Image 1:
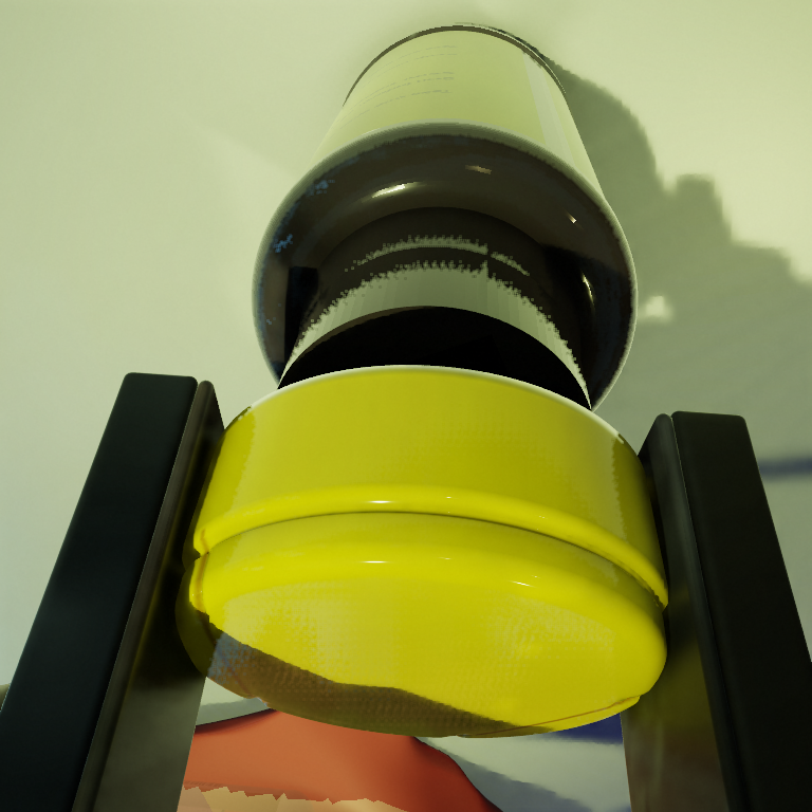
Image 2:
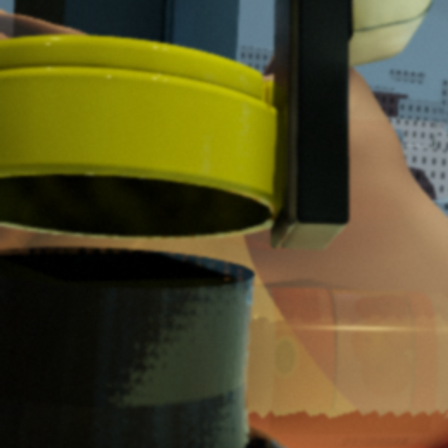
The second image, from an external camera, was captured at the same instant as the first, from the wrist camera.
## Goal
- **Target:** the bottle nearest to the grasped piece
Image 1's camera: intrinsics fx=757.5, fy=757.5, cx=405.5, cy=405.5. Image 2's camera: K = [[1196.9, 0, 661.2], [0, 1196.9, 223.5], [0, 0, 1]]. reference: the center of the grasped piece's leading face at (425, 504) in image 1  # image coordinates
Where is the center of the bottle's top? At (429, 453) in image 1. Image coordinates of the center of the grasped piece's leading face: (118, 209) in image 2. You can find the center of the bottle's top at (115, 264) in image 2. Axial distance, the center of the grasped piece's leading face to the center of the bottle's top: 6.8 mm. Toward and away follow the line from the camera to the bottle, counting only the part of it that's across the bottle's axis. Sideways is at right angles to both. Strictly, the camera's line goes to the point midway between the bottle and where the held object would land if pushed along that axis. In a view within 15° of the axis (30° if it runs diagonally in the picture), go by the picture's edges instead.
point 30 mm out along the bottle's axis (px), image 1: (411, 723)
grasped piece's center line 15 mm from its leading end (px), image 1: (414, 663)
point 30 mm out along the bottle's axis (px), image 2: (129, 21)
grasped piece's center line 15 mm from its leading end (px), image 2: (125, 93)
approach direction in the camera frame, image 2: [-0.10, 0.99, 0.09]
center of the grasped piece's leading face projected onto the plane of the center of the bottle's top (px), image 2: (115, 263)
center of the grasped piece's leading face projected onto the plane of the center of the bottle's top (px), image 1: (428, 459)

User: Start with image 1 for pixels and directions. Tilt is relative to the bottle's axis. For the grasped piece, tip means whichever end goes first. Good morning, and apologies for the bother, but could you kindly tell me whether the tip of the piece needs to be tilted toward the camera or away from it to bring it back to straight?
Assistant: Away

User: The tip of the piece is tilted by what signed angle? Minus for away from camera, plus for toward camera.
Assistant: +17.8°

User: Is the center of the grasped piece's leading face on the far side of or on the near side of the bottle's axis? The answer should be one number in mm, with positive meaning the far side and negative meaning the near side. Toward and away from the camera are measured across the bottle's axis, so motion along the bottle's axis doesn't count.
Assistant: +0.9

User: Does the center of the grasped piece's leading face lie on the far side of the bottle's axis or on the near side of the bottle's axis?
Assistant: far side

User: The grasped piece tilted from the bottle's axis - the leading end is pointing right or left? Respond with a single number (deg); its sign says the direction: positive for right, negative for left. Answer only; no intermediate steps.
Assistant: +0.1

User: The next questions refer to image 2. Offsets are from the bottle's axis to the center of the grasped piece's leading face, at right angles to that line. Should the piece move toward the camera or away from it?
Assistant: toward

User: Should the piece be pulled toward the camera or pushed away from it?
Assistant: pulled
